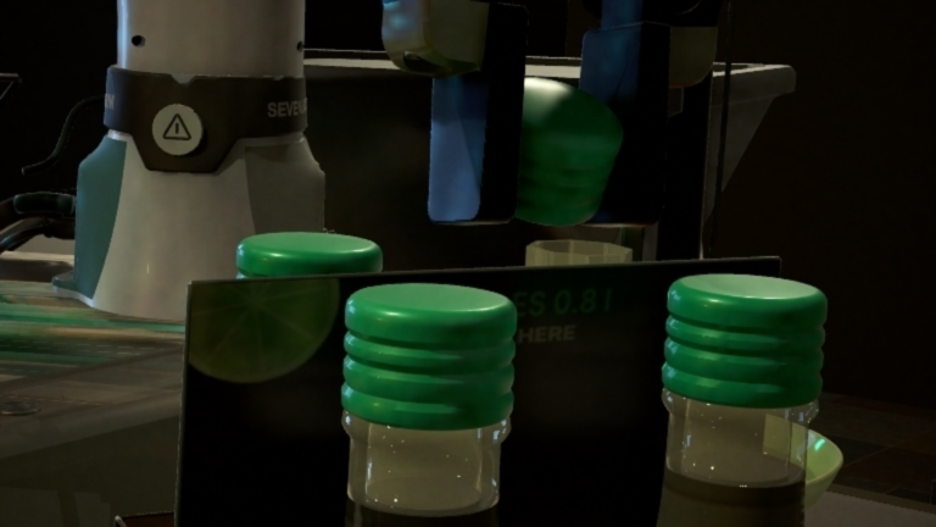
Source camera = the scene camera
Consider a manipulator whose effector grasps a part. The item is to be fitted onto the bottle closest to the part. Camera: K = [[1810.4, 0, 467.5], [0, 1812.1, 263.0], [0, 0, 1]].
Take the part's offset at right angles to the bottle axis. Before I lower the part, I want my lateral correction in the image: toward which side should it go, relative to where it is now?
The right.
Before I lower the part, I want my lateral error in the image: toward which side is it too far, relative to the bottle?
The left.
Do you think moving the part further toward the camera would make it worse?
Yes
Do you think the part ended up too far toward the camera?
Yes
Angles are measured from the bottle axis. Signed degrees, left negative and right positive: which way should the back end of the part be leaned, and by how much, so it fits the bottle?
-14.3°
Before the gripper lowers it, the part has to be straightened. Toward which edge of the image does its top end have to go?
Left
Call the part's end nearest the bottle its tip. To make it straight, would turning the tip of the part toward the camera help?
Yes
